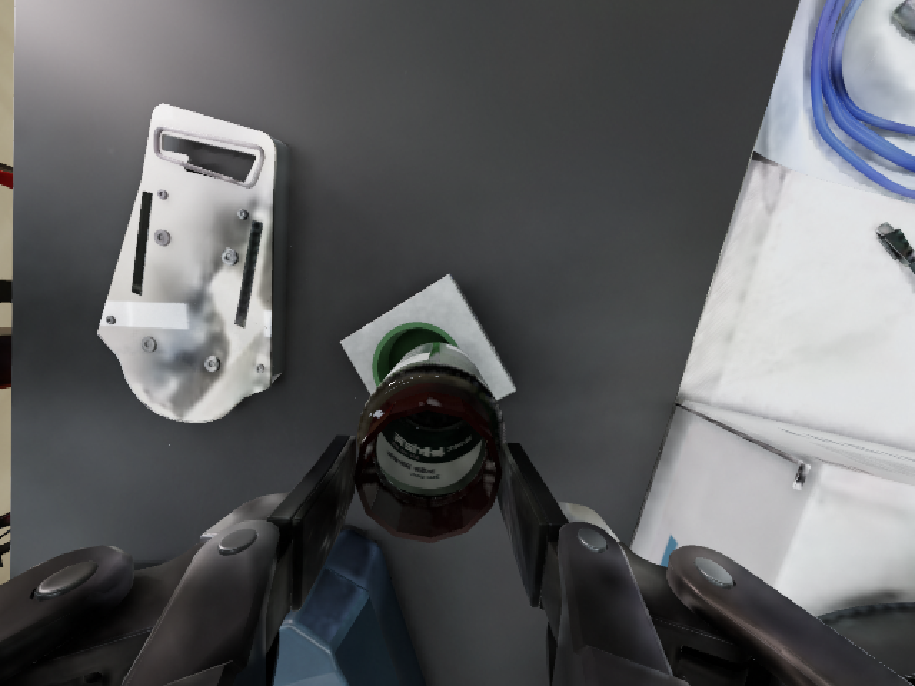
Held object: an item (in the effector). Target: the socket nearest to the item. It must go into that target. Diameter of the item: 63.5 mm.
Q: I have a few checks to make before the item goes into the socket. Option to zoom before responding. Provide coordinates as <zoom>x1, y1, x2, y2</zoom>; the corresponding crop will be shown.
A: <zoom>240, 240, 570, 570</zoom>
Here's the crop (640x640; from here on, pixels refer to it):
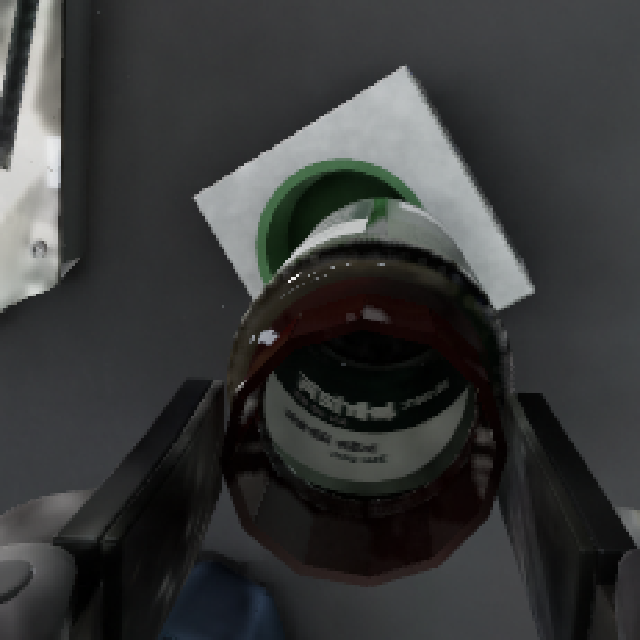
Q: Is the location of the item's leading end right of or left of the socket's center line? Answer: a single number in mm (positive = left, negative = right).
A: -16.3
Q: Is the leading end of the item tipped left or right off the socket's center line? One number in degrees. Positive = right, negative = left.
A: -10
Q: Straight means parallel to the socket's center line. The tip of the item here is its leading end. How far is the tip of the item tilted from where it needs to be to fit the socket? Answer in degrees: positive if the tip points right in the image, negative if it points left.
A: -10°
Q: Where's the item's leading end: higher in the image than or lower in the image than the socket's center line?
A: Lower
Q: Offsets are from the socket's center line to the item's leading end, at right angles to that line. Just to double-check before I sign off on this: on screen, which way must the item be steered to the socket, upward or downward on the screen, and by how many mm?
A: Upward, 9.3 mm
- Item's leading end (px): (381, 278)
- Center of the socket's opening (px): (343, 251)
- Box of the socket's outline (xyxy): [265, 169, 424, 330]
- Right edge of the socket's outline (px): (424, 252)
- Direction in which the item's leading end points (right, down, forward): [-0.05, -0.12, 0.99]
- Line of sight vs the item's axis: 15 deg
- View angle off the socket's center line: 19 deg
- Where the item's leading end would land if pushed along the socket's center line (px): (384, 275)
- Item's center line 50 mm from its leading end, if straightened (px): (348, 320)
